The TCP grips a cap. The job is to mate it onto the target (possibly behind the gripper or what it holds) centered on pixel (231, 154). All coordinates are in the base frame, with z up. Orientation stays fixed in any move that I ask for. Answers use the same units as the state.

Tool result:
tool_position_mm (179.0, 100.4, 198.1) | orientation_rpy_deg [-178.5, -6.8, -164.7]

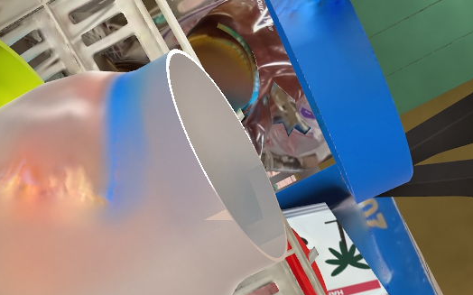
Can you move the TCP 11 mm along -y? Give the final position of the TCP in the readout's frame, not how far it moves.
(179.0, 89.4, 198.1)
